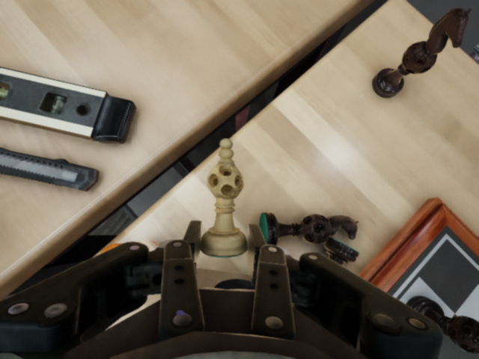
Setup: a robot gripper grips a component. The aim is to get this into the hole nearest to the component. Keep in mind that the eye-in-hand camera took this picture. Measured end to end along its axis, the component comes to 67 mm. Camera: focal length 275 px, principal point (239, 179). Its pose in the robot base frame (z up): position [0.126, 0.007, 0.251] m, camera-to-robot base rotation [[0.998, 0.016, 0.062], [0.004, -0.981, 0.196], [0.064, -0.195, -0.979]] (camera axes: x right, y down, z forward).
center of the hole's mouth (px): (237, 289)
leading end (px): (223, 249)
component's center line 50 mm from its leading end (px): (224, 167)
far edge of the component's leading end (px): (224, 241)
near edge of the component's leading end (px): (222, 258)
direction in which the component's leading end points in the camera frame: [-0.02, 1.00, 0.09]
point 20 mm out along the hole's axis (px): (238, 259)
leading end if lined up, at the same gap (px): (238, 246)
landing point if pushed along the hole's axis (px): (223, 294)
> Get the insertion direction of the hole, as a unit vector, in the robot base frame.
[0.00, -0.96, -0.28]
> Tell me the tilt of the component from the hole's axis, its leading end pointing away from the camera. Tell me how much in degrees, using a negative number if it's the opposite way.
0
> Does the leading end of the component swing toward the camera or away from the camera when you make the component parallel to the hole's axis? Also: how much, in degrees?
0°
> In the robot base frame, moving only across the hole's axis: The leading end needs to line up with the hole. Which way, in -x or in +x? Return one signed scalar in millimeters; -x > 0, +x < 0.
-9
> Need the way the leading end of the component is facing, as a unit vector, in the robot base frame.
[0.01, -0.96, -0.28]
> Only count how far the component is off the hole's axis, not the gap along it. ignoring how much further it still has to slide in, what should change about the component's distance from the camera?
make it farther
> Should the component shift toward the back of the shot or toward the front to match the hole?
Toward the back
